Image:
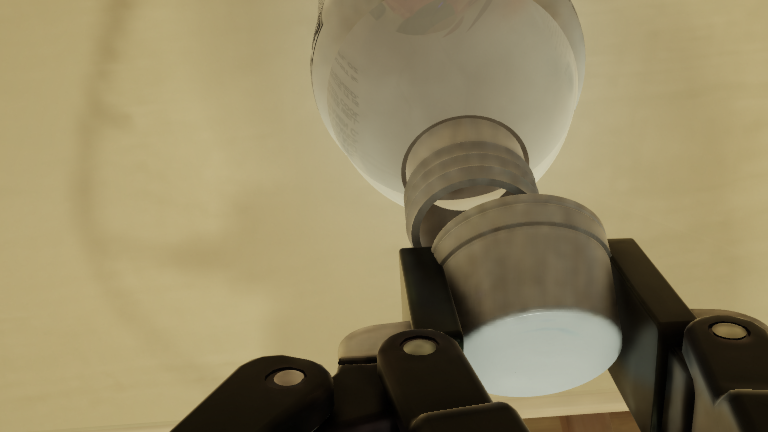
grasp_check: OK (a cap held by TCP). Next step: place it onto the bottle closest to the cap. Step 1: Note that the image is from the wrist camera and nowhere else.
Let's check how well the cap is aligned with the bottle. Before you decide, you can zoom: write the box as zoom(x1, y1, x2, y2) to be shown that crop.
zoom(310, 52, 690, 432)
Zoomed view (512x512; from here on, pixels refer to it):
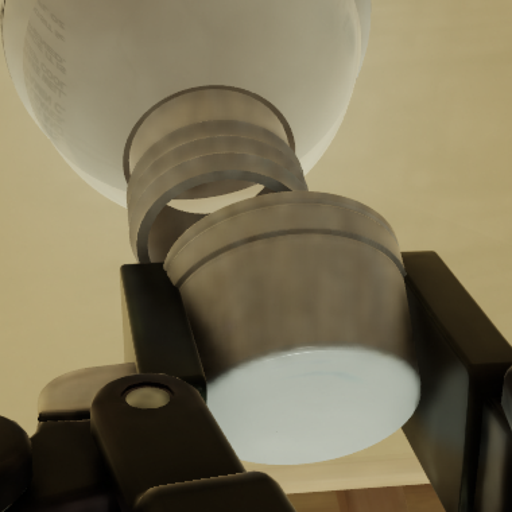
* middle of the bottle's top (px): (224, 242)
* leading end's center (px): (279, 266)
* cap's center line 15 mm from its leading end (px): (295, 357)
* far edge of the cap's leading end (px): (291, 330)
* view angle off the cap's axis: 54°
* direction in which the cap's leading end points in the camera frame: [-0.05, -0.77, 0.63]
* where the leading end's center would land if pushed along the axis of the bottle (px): (273, 244)
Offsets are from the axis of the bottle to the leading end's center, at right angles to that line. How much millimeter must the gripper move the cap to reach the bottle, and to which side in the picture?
6.8 mm to the left
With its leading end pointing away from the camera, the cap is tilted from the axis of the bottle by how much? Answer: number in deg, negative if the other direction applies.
-13
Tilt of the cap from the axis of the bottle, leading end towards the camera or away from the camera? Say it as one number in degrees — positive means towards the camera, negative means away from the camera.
13
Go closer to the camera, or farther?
Closer.
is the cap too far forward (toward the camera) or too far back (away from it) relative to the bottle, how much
too far back, 2.1 mm
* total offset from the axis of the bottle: 7.1 mm
